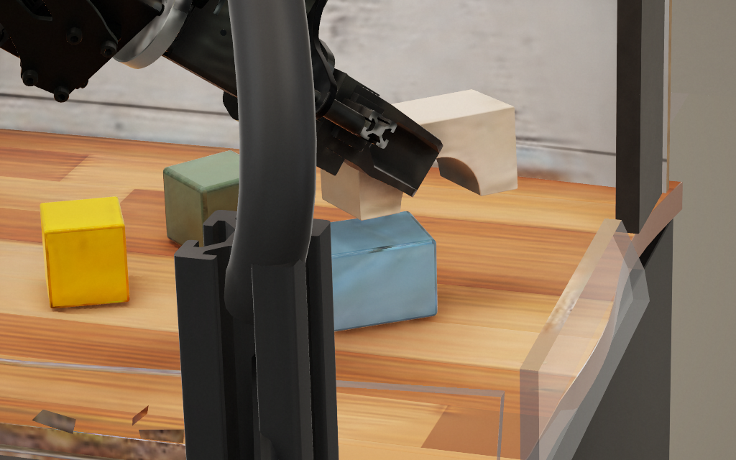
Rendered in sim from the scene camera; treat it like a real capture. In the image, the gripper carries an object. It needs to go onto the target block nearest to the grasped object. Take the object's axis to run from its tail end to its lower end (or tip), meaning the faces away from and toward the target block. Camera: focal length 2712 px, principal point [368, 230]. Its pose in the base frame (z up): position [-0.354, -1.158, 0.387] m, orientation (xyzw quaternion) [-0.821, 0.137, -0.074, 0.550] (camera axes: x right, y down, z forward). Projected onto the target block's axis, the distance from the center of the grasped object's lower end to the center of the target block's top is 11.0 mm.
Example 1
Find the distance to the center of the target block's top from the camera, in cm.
92.5 cm
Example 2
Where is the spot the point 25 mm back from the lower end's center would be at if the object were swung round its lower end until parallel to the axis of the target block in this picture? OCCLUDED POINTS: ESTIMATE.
[418, 126]
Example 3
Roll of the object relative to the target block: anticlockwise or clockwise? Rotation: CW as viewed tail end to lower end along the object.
Anticlockwise
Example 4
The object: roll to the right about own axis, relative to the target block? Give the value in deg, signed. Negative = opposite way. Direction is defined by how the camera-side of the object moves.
10
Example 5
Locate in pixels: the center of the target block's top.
[339, 236]
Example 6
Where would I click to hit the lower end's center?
[420, 194]
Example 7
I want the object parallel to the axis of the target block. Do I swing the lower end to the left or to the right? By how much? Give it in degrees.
Left, 1 degree
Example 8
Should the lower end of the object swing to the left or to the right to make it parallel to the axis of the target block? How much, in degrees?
Left, 1 degree
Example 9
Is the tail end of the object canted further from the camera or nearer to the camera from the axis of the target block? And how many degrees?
Further, 5 degrees
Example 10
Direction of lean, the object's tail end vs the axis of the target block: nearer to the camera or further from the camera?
Further
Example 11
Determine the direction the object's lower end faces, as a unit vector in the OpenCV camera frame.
[0.05, 0.95, 0.30]
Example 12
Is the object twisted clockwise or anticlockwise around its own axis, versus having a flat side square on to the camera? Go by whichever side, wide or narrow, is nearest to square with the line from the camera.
Anticlockwise
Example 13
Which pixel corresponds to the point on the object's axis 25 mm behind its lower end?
[416, 124]
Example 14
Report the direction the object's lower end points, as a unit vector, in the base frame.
[0.00, -0.09, -1.00]
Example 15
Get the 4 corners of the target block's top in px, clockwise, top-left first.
[241, 234], [409, 209], [437, 239], [265, 266]
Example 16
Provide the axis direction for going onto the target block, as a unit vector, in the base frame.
[0.00, 0.00, -1.00]
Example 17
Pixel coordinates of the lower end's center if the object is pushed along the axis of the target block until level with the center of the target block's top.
[420, 224]
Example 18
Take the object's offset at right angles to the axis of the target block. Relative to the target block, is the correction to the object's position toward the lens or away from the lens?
Toward the lens
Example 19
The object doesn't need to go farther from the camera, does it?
No, it doesn't.
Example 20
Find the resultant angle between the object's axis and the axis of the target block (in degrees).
5 degrees
